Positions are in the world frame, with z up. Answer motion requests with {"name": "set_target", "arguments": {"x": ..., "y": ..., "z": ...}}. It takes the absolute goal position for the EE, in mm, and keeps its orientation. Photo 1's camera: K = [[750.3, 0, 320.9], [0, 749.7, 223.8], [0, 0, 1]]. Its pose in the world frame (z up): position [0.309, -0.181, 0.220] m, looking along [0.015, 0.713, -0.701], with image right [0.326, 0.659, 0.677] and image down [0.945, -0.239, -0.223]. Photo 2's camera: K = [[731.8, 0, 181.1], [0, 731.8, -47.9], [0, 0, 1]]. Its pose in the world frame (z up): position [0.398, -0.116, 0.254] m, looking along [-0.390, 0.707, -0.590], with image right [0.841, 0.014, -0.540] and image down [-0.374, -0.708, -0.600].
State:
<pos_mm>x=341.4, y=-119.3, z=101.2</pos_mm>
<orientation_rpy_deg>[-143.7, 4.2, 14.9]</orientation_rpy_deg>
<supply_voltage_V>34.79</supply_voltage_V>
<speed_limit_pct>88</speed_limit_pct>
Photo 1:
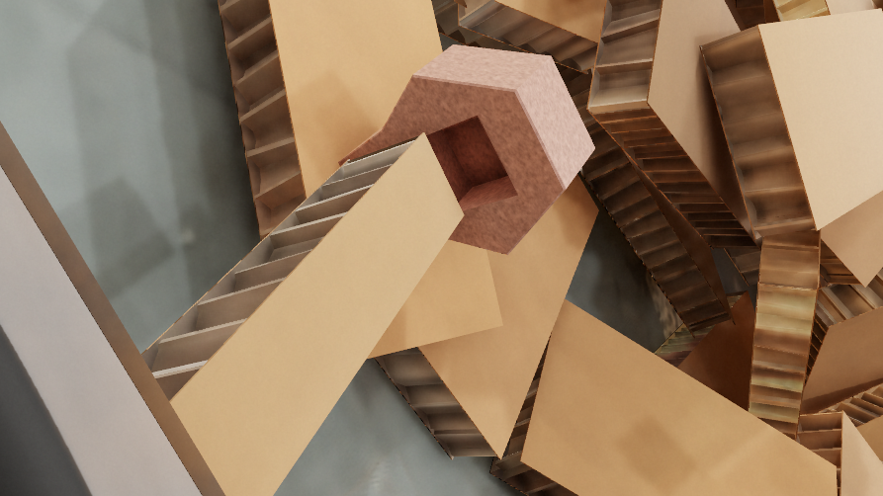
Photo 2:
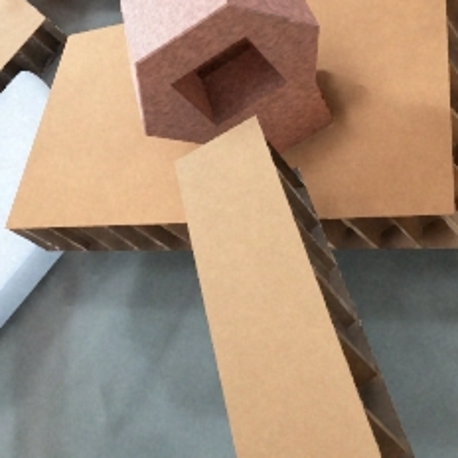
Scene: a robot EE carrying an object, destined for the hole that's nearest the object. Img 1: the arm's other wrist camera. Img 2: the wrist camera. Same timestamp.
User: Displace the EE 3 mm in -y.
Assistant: {"name": "set_target", "arguments": {"x": 341.4, "y": -122.3, "z": 101.2}}

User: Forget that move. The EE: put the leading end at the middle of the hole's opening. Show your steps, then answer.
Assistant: Now at x=341.4, y=-119.3, z=101.2
Move by x=0.3, y=25.1, z=2.8
x: 341.4 + 0.3 = 341.7
y: -119.3 + 25.1 = -94.2
z: 101.2 + 2.8 = 104.0
Final answer: {"name": "set_target", "arguments": {"x": 341.7, "y": -94.2, "z": 104.0}}
